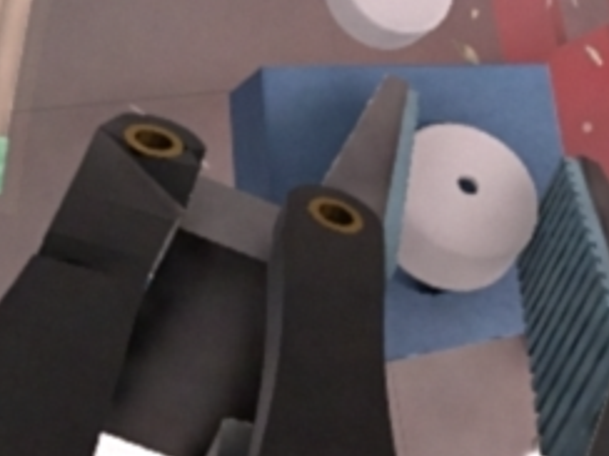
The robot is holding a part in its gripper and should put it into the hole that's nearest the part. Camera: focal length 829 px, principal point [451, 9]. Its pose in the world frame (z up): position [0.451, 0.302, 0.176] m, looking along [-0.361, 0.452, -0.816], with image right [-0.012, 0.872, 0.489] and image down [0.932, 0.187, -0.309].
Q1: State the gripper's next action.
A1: Swing the part's rear end 25° toward the bottom of the picture, pivoting on its leading end. Move the part 3 mm toward the top of the picture and 2 mm further from the camera. Then push it straight in.
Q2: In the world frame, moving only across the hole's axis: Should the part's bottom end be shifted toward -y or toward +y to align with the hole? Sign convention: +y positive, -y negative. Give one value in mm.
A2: +2
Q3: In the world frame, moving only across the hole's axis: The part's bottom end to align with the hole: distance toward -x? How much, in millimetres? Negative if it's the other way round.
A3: +3
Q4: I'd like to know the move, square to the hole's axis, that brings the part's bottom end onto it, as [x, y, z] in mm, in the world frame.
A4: [-3.2, 1.7, 0.0]
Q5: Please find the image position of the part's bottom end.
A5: [446, 217]
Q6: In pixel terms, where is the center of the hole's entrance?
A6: [438, 205]
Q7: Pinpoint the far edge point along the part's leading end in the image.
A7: [509, 202]
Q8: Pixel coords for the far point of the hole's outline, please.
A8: [507, 189]
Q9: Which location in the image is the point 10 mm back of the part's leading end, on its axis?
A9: [465, 189]
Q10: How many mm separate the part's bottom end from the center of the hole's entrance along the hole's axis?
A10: 7 mm
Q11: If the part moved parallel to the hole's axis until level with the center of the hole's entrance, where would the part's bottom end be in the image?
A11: [431, 220]
